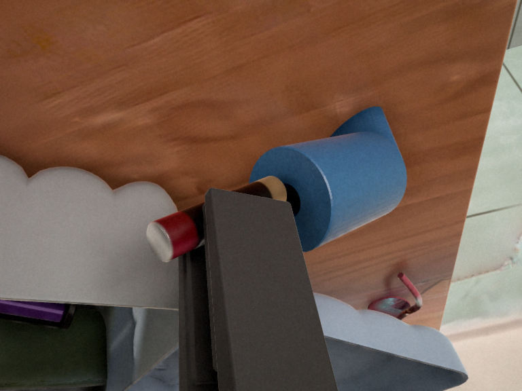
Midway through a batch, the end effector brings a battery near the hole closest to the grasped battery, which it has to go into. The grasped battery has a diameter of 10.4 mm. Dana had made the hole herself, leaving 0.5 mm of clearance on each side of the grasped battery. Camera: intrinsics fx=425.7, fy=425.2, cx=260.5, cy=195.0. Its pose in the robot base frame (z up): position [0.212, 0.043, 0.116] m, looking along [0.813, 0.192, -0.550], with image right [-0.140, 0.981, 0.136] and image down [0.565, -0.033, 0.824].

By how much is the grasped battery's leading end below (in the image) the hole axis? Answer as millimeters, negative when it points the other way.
-3.9
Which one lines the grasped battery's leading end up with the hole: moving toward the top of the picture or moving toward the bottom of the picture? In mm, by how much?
down, 3.9 mm
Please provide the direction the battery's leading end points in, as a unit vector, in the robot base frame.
[0.29, 0.80, -0.52]
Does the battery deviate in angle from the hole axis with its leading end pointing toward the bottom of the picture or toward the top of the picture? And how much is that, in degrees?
up, 5°
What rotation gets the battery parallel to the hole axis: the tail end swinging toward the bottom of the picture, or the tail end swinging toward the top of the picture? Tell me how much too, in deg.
up, 5°
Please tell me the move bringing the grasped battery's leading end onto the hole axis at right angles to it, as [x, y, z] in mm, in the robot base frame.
[2.4, 0.7, 3.1]
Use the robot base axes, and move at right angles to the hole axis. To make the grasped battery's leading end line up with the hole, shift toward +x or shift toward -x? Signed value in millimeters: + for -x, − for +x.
-2.4
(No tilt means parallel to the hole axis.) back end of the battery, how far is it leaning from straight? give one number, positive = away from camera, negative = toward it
+2°
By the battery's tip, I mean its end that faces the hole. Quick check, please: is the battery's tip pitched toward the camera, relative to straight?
Yes
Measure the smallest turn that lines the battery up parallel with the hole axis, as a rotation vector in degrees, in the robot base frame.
[3, -3, -3]
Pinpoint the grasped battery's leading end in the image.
[277, 190]
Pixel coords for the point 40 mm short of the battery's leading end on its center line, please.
[172, 236]
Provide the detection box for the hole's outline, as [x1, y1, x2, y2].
[272, 183, 300, 218]
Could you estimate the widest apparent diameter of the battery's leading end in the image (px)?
31 px
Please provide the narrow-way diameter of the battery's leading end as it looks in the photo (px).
22 px
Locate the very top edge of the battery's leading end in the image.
[272, 175]
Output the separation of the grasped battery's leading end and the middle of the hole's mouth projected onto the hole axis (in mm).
3.0 mm
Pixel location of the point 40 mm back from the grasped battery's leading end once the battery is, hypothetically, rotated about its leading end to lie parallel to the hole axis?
[170, 221]
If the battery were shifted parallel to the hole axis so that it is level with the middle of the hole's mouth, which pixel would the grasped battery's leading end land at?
[284, 188]
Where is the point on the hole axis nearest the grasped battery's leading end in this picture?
[280, 202]
